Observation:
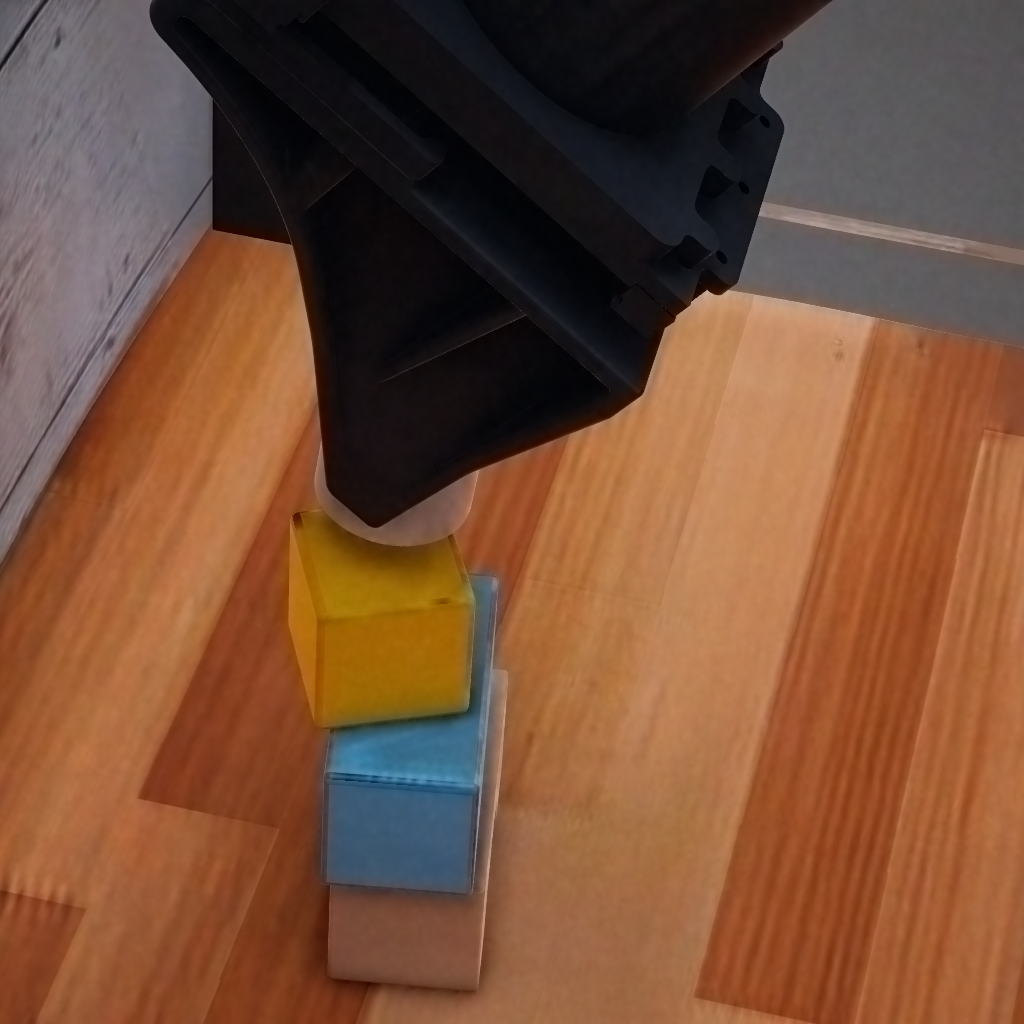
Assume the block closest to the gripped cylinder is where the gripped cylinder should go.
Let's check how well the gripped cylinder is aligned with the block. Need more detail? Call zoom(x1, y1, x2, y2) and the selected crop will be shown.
zoom(210, 350, 590, 730)
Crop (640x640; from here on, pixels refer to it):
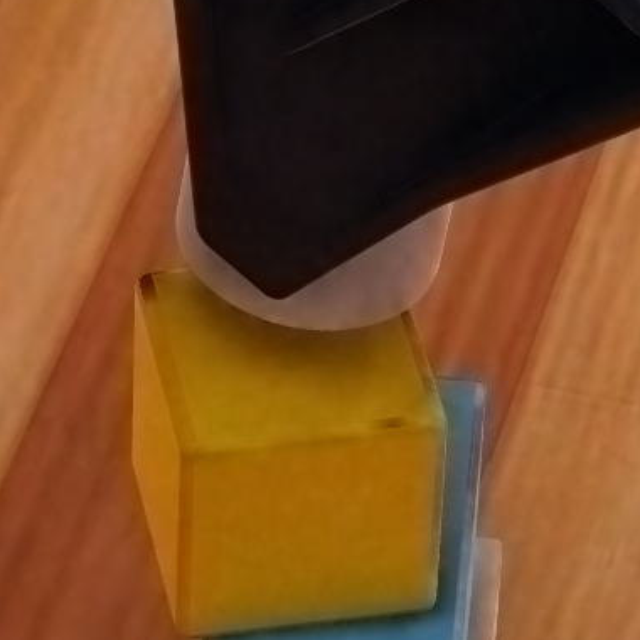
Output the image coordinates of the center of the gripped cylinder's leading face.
(307, 242)
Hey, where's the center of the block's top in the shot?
(290, 343)
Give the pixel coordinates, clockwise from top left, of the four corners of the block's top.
(133, 268), (392, 241), (450, 420), (183, 450)
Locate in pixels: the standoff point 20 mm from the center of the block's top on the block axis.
(295, 203)
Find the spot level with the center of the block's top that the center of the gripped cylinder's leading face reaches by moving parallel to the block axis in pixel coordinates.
(304, 309)
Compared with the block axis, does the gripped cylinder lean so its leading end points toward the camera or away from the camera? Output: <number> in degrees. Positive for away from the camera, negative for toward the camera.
1.5
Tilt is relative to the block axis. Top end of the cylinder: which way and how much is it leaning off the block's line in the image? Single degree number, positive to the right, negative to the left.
6.4°
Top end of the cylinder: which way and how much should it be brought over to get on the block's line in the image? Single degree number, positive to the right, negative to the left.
-6.4°
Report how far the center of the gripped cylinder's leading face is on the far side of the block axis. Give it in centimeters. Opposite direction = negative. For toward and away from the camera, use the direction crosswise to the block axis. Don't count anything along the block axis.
0.6
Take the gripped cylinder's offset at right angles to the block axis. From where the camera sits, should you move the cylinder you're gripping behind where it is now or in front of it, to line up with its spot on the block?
In front
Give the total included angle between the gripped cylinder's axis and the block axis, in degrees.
6.6°
